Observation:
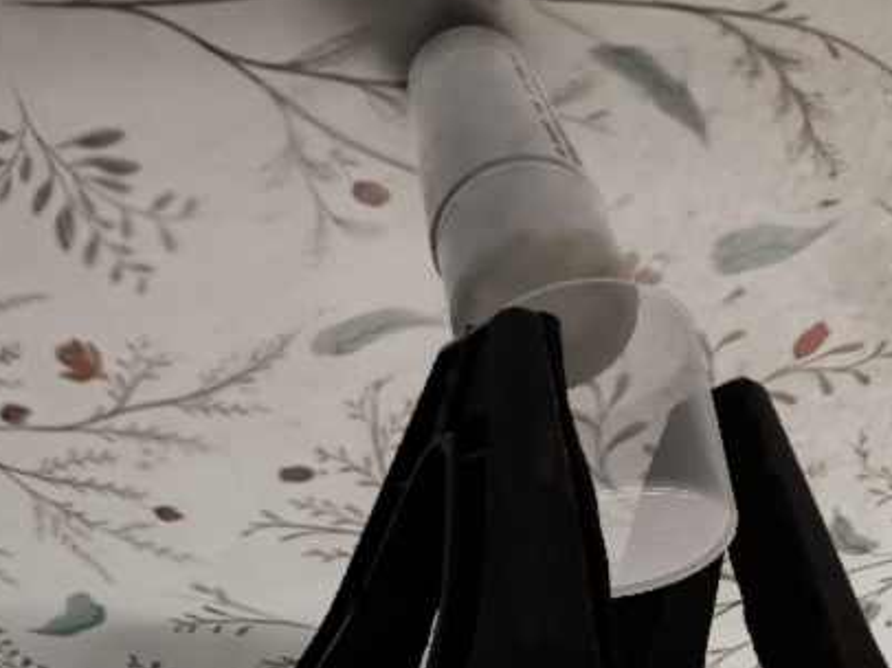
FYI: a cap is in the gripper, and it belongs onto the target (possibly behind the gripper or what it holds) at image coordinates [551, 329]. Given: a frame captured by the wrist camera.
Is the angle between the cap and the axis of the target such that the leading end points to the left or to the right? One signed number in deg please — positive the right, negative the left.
+9
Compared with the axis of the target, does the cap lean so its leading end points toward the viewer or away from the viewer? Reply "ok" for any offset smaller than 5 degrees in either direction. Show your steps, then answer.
Leading end at [584, 352]
20 mm back along its center line: [608, 505]
If it were straight, that would be at [626, 463]
The difference has a component of 41.0 px away from the viewer
At about 7.12 px/mm, that's 41.0 / 7.12 = 5.8 mm
Its rear end leans asin(5.8 / 20) = 17° that way, so its leading end points toward the viewer
So: toward
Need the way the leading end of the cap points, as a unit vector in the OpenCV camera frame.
[-0.08, -0.70, 0.71]
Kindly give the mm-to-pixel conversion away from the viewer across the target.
7.0
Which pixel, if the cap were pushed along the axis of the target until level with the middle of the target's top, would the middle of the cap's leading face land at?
[574, 325]
